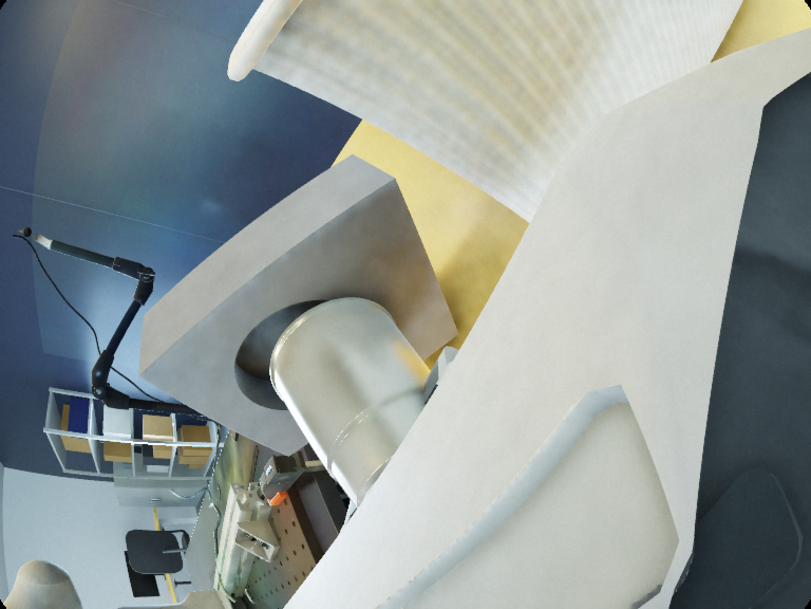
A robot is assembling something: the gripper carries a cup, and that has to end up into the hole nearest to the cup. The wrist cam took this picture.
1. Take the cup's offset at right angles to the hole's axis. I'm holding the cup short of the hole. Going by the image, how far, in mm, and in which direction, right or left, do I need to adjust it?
13 mm, left
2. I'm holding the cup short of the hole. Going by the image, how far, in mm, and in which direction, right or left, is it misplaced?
13 mm, right
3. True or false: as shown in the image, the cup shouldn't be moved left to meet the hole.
False
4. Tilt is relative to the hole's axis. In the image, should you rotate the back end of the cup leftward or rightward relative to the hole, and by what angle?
Leftward, 2.6°
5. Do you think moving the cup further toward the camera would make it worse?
No
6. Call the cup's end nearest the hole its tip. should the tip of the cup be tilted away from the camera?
no
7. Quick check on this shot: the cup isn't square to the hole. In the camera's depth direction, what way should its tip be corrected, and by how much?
Toward the camera, 5.4°
